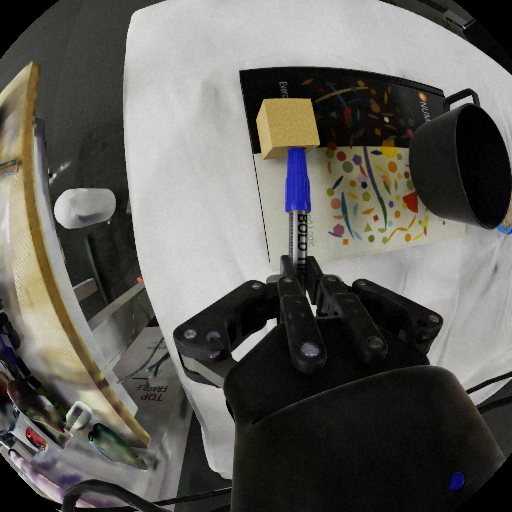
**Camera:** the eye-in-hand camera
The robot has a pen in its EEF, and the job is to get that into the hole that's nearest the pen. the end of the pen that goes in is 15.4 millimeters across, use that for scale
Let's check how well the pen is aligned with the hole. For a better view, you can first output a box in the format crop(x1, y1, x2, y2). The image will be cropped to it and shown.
crop(240, 130, 340, 230)
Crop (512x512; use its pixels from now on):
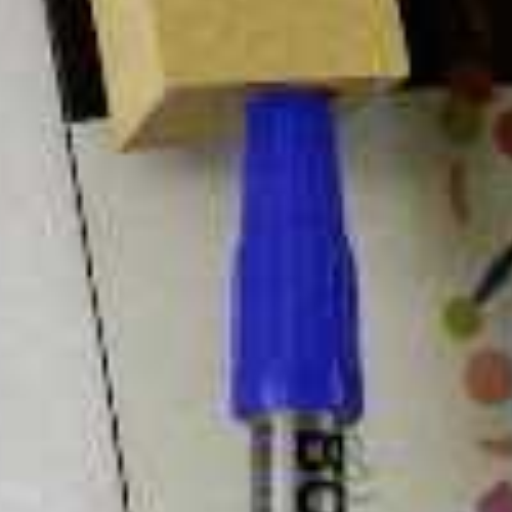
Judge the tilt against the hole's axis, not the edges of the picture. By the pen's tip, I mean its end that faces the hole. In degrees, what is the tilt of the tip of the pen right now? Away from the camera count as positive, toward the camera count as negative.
+13°
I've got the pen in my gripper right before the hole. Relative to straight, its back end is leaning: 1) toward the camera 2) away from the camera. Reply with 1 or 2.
1
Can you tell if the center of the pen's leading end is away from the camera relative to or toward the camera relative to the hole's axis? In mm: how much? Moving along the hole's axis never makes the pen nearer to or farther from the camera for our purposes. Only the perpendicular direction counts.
Hard to tell from this view: somewhere between 16.0 mm toward and 0.0 mm. A closer look or another angle would help.
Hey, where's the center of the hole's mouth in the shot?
[289, 100]
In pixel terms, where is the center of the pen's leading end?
[288, 104]
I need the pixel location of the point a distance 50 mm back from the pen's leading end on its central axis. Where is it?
[297, 418]
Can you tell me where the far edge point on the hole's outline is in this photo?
[291, 111]
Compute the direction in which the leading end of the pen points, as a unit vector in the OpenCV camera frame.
[0.01, -1.00, -0.02]
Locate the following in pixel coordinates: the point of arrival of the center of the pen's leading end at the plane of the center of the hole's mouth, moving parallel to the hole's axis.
[287, 95]
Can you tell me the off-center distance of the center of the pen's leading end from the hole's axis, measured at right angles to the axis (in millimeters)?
4.0 mm
